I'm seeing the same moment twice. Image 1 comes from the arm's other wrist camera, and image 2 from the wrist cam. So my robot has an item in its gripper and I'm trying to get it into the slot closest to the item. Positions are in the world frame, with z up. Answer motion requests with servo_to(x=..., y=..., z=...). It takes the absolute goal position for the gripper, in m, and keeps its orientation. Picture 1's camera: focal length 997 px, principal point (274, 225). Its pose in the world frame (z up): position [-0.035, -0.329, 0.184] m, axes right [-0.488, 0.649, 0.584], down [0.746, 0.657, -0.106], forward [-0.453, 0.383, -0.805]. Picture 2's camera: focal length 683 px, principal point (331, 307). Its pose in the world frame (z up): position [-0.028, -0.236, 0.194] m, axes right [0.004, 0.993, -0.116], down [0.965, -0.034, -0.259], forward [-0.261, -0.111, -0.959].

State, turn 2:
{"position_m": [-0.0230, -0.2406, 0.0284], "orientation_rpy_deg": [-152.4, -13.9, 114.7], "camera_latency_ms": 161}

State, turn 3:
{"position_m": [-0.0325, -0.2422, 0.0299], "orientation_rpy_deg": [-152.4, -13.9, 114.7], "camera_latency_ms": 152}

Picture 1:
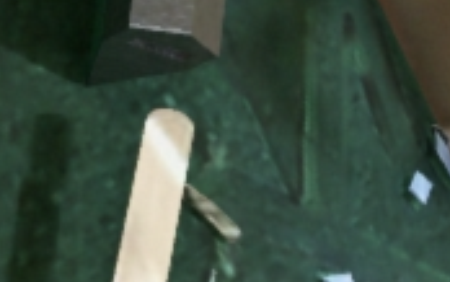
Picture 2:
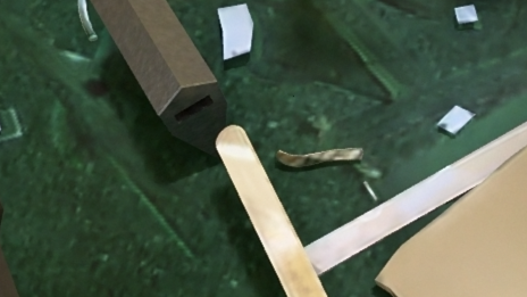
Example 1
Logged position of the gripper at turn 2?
[-0.0230, -0.2406, 0.0284]
